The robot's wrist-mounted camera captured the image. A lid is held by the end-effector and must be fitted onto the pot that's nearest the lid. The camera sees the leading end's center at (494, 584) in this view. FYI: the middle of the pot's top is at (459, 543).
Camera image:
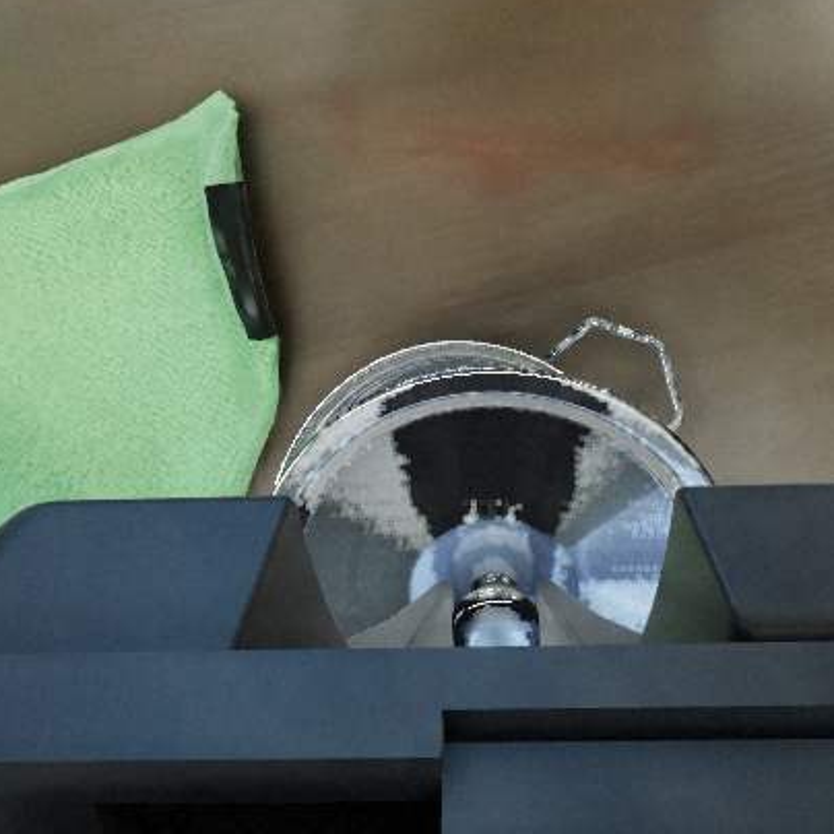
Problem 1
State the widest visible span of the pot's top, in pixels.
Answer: 431
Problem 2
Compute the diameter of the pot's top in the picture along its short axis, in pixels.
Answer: 393
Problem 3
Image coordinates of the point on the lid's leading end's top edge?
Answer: (493, 362)
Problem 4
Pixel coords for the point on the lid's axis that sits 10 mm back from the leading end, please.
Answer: (495, 624)
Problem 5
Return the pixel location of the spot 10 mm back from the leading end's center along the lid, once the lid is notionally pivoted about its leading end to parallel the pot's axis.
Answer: (494, 602)
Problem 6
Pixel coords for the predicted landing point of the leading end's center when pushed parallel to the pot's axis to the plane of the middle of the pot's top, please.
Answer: (493, 537)
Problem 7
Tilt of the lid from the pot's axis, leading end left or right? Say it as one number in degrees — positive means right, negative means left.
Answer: -0.8
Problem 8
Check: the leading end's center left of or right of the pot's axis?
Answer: Right
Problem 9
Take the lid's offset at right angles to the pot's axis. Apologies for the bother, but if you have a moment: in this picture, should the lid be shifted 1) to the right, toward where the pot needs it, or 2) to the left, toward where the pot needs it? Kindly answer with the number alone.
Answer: 2
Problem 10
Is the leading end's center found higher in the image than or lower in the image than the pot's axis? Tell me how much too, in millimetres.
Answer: 2 mm higher
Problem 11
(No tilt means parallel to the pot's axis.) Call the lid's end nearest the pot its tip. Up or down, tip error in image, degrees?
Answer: Up 24.3°
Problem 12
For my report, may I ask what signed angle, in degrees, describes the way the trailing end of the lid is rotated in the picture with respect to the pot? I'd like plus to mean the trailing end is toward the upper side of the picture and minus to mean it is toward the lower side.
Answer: -24.3°
